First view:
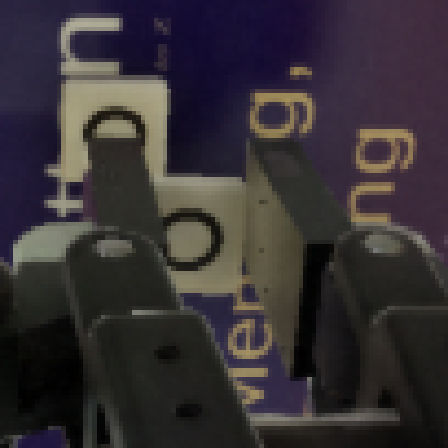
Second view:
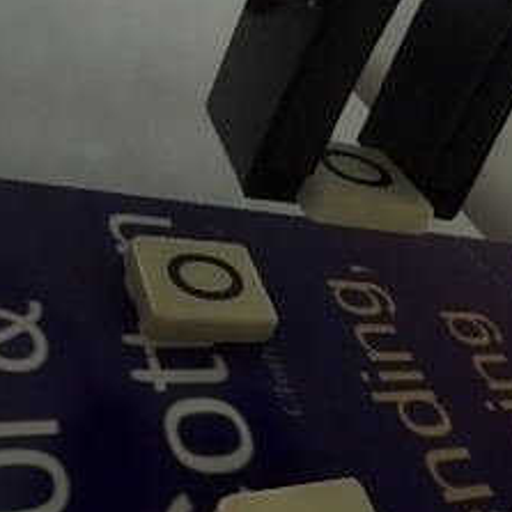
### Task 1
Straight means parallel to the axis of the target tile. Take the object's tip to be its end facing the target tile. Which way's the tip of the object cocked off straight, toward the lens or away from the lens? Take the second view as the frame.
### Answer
Toward
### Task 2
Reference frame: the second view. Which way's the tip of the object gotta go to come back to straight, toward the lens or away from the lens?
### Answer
Away
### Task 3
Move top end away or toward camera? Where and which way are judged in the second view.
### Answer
toward
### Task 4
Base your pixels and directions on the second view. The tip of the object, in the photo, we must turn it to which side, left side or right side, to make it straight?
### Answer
left
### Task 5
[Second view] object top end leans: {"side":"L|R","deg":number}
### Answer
{"side":"L","deg":3}
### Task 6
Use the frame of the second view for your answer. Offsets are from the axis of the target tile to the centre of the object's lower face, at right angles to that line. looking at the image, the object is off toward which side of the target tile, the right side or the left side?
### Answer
the right side
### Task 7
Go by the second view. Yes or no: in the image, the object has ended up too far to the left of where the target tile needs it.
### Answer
No
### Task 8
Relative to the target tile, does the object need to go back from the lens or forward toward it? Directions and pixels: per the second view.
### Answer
Back from the lens, 1.9 mm.
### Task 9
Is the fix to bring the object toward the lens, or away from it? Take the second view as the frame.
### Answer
Away from the lens, 1.9 mm.
